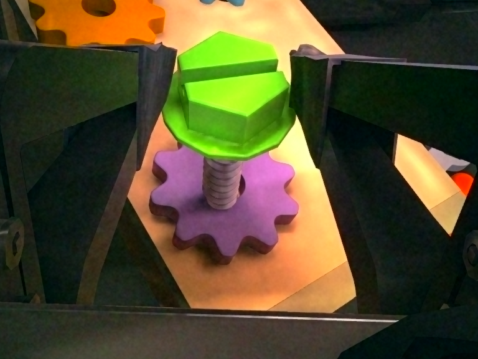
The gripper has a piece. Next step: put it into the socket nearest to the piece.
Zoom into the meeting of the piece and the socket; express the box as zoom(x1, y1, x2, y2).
zoom(130, 110, 310, 290)
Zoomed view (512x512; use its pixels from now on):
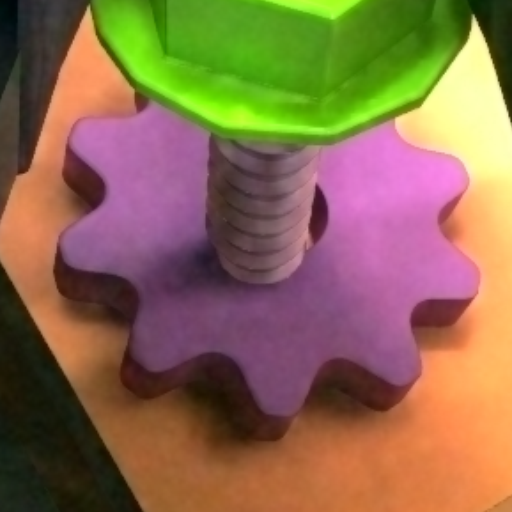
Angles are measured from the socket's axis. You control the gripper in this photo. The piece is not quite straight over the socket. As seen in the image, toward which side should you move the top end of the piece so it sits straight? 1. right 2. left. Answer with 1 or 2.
1
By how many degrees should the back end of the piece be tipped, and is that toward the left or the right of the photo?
8°, toward the right.
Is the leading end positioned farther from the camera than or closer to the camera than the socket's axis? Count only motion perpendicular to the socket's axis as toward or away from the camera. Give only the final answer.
closer
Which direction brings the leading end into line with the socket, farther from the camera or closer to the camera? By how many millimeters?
7 mm farther
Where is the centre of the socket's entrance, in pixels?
[275, 207]
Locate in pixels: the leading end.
[259, 245]
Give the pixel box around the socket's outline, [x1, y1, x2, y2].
[222, 161, 327, 255]
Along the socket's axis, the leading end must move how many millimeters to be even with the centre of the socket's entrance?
2 mm
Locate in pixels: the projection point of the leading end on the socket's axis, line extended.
[279, 198]
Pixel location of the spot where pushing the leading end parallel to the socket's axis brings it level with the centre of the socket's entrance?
[255, 253]
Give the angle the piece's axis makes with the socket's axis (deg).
8
